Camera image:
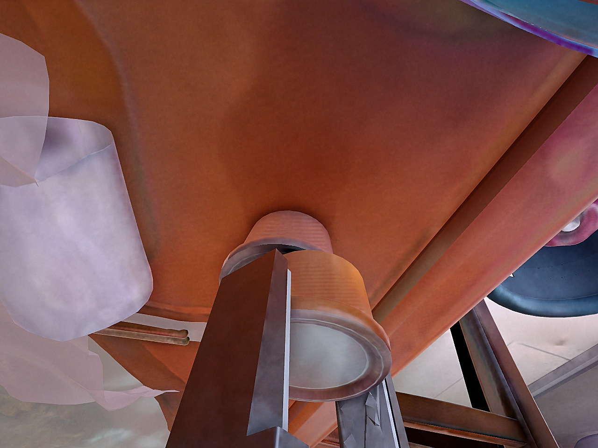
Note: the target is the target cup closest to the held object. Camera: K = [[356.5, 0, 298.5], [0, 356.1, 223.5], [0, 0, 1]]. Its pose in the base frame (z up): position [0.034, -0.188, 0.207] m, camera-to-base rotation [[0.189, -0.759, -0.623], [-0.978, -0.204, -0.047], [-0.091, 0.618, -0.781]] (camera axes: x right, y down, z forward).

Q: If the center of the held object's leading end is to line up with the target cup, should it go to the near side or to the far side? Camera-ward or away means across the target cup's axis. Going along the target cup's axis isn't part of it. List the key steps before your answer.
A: Leading end at (312, 284), target cup at (281, 294)
Gap along the axis ≈ 1.9 mm
Pushed straight on, it lands at (313, 279)
Its miss has a component of 18.8 px to the near side
Scale that way ≈ 2.15 px/mm
Offset = 18.8 / 2.15 = 8.7 mm
Answer: Far side
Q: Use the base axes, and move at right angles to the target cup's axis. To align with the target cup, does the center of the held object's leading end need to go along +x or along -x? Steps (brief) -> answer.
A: Move right ≈ -9.1 mm, along [0.10, -0.99, 0.00]
Move to the far side ≈ 8.7 mm, along [-0.99, -0.10, 0.00]
x: -9.1 × 0.1 + 8.7 × -0.99 = -9.5 mm
Answer: -x
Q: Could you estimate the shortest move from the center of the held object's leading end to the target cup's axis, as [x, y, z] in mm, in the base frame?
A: [-9.6, 8.2, 0.0]
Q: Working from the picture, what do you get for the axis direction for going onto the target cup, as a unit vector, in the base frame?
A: [0.00, 0.00, -1.00]
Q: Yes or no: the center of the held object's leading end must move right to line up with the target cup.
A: No
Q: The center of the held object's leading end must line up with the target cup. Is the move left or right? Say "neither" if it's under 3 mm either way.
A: Left
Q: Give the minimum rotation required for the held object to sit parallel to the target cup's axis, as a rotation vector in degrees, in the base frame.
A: [0, 1, 0]
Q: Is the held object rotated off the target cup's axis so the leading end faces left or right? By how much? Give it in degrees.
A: 0 degrees
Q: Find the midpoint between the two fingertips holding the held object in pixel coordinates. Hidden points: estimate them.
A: (314, 329)
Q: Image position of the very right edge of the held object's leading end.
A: (363, 290)
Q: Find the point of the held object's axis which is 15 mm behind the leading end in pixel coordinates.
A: (309, 327)
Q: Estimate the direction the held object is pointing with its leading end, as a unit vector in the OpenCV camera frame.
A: [0.10, -0.63, 0.77]
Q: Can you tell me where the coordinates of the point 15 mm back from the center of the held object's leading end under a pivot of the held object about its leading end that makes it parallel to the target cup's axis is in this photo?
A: (309, 326)
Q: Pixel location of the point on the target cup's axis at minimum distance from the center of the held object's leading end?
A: (280, 299)
